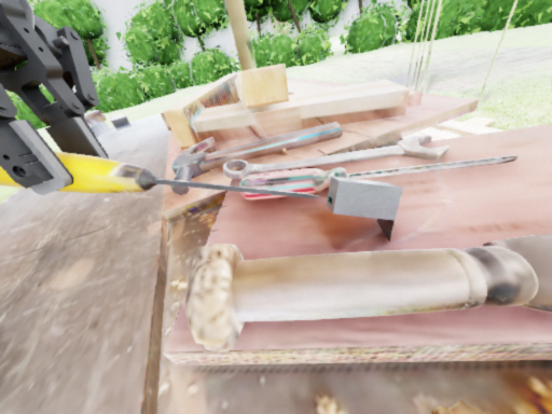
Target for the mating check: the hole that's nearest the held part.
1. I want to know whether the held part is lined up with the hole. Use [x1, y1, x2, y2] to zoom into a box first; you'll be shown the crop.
[260, 130, 370, 240]
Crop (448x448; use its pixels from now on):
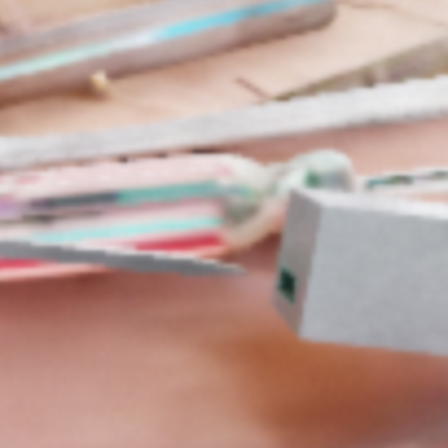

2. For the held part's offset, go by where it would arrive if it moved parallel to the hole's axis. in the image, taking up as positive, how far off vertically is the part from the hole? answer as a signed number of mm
+1 mm

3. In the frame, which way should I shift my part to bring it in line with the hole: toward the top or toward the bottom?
bottom

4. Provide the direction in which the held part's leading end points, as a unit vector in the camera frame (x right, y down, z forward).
[1.00, 0.10, 0.00]

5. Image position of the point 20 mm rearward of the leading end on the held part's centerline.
[119, 258]

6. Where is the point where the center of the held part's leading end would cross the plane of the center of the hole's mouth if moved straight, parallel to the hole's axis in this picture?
[288, 275]

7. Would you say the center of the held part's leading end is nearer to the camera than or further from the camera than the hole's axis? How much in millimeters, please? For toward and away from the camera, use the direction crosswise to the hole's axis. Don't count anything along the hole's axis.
Unclear from this view: somewhere between 3 mm nearer and 9 mm further. A closer look or another angle would help.

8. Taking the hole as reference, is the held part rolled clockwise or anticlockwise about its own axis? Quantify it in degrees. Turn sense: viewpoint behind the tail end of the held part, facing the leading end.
Can't tell exactly from this view: somewhere between 19° clockwise and 21° anticlockwise. I'd look again from closer, or from another side.

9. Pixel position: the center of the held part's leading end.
[242, 270]

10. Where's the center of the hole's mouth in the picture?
[287, 284]
